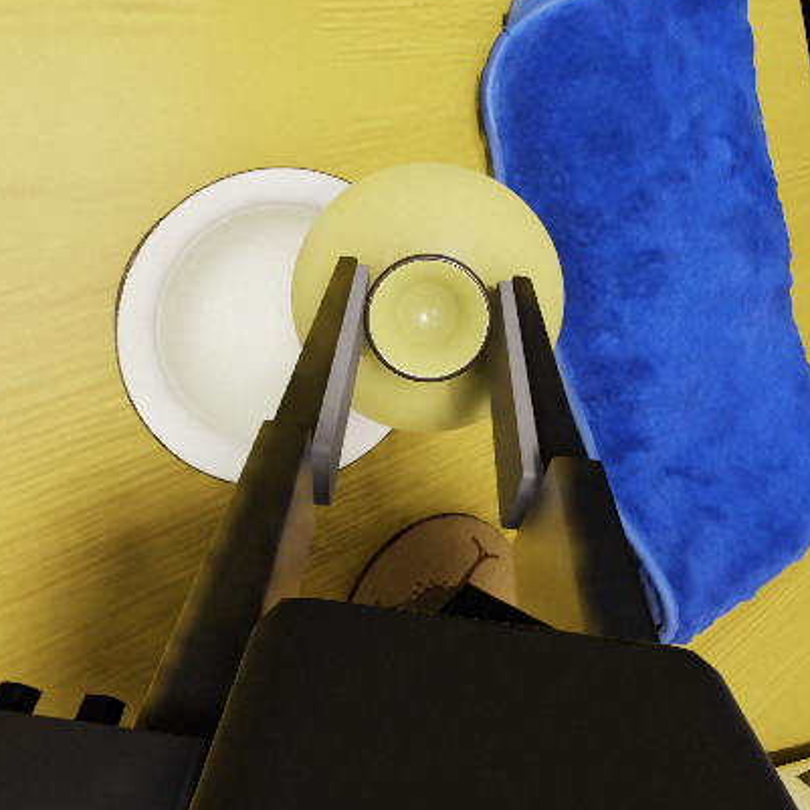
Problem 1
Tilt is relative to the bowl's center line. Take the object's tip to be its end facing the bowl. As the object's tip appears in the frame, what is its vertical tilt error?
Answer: Tip tilted up

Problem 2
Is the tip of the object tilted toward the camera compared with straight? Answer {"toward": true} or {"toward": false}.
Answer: {"toward": false}

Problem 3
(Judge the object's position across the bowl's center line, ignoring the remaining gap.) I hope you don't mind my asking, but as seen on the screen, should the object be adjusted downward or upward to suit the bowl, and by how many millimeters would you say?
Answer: Downward, 12.8 mm

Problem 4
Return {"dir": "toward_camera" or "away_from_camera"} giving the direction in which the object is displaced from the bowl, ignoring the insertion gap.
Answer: {"dir": "away_from_camera"}

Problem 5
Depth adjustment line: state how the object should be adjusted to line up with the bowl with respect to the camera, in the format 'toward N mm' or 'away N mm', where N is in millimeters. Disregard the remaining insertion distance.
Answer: toward 30.0 mm
